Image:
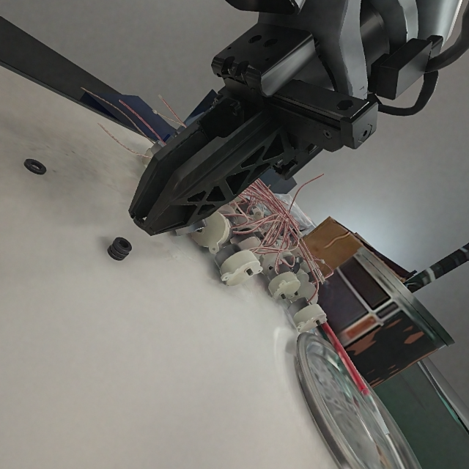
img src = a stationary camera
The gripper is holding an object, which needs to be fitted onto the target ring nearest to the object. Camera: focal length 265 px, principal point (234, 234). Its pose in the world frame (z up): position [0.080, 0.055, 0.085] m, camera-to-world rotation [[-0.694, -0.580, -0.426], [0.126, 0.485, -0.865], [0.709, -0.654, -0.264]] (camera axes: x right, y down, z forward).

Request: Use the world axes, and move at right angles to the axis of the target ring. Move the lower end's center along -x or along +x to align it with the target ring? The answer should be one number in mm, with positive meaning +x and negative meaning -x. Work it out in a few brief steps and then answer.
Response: Move right ≈ 0.0 mm, along [-0.99, 0.17, 0.00]
Move farther from the camera ≈ 0.4 mm, along [-0.17, -0.99, 0.00]
x: 0.0 × -0.99 + 0.4 × -0.17 = -0.1 mm
Answer: -0.1
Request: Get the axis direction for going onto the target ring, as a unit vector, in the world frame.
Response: [0.00, 0.00, -1.00]
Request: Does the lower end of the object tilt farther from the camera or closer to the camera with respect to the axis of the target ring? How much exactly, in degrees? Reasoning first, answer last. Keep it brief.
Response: Lower end at (140, 225)
10 mm back along its center line: (154, 210)
If it were straight, that would be at (153, 211)
The difference has a component of 1.7 px farther from the camera
At about 0.84 px/mm, that's 1.7 / 0.84 = 2.0 mm
Its upper end leans asin(2.0 / 10) = 12° that way, so its lower end points closer to the camera
Answer: closer, 12°
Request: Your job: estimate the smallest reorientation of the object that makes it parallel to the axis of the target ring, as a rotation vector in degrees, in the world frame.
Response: [-12, 0, 0]
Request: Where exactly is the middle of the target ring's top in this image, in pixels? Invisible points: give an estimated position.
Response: (123, 243)
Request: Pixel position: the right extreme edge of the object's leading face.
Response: (148, 231)
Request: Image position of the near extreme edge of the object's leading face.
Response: (138, 227)
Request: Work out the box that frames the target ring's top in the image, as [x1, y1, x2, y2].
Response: [115, 236, 132, 250]
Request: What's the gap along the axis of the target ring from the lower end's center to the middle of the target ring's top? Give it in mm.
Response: 14.0 mm
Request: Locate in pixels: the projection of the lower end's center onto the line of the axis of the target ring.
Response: (141, 225)
